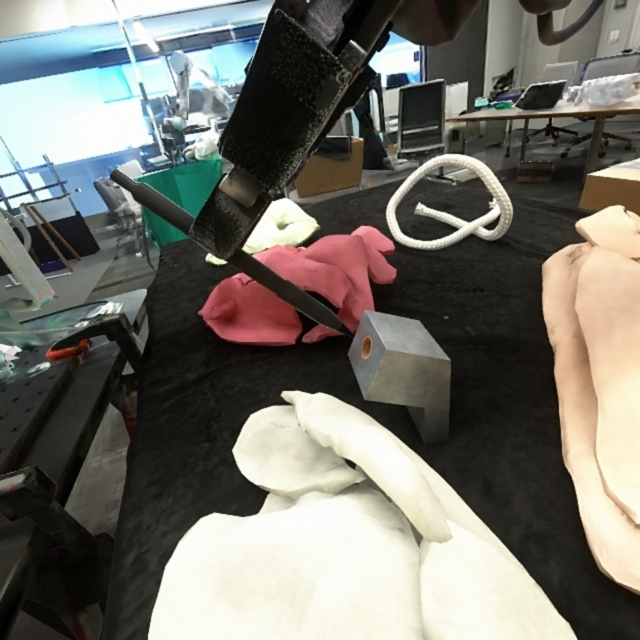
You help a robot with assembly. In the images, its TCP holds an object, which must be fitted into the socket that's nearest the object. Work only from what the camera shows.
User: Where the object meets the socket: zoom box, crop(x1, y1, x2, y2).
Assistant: crop(290, 280, 400, 390)
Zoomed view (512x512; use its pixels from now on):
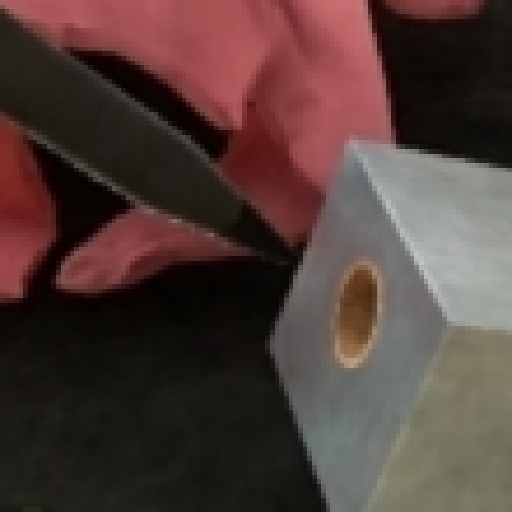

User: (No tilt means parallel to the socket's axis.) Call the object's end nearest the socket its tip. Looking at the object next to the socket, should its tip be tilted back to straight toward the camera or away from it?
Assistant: Its tip should be tilted back toward the camera.

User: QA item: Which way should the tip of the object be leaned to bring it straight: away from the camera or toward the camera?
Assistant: The tip should be leaned 4° toward the camera.

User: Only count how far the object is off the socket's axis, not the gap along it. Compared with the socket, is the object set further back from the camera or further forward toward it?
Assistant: Further back

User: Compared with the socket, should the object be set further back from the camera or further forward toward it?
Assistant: Further forward

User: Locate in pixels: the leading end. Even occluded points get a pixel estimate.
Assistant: [290, 257]

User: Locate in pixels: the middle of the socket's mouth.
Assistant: [356, 313]

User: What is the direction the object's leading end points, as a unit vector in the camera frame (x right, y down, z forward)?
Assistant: [0.80, 0.53, 0.28]

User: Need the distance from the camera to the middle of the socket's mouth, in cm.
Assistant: 20.1 cm

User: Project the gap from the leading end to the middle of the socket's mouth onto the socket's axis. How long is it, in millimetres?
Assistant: 8.2 mm

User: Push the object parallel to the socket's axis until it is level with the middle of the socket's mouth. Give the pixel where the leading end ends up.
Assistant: [350, 268]

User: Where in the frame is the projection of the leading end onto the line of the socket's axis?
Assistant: [295, 302]
